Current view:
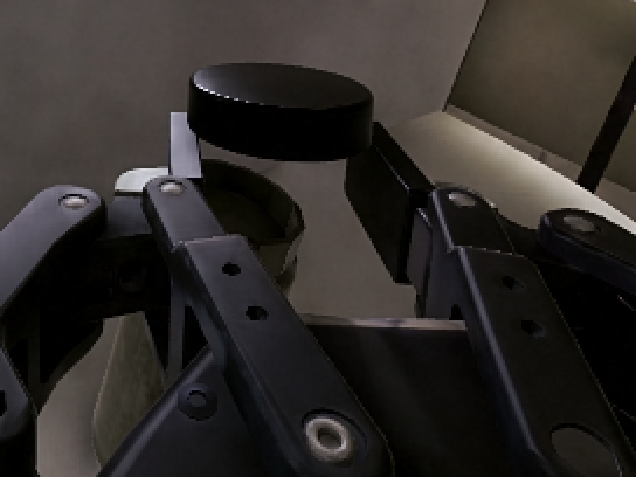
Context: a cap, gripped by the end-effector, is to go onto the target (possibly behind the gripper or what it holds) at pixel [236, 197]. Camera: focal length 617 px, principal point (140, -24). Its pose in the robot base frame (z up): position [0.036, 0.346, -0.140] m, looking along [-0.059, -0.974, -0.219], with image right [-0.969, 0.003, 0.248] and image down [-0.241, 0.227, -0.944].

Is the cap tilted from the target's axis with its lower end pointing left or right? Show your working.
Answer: Lower end at (276, 128)
10 mm back along its center line: (278, 89)
If it were straight, that would be at (288, 92)
The difference has a component of 10.2 px left
At about 4.14 px/mm, that's 10.2 / 4.14 = 2.5 mm
Its upper end leans asin(2.5 / 10) = 14° that way, so its lower end points right
Answer: right
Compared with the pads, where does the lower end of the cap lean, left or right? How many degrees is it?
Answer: 0°
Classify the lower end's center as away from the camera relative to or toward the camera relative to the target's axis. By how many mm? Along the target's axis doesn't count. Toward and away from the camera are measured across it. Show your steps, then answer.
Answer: Lower end at (276, 128), target at (236, 197)
Gap along the axis ≈ 27.1 mm
Pushed straight on, it lands at (245, 220)
Its miss has a component of 17.1 px toward the camera
Scale that way ≈ 1.9 px/mm
Offset = 17.1 / 1.9 = 9.0 mm
Answer: toward, 9.0 mm
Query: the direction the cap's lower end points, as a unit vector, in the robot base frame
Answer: [-0.21, 0.14, -0.97]
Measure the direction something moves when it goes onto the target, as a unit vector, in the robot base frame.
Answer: [0.00, 0.00, -1.00]
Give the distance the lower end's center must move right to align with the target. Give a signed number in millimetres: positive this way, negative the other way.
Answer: -4.2
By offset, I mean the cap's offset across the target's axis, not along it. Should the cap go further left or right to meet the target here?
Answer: left
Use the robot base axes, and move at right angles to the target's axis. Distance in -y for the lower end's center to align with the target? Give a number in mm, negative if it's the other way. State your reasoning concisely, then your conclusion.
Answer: Move right ≈ -4.2 mm, along [-0.94, 0.33, 0.00]
Move away from the camera ≈ 9.0 mm, along [-0.33, -0.94, 0.00]
y: -4.2 × 0.33 + 9.0 × -0.94 = -9.8 mm
Answer: 9.8
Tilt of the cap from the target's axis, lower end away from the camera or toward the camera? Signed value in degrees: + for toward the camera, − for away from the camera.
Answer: 4
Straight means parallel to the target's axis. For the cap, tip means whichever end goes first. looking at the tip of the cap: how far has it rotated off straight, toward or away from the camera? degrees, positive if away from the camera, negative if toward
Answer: -4°
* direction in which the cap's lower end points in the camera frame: [-0.04, 1.00, 0.09]
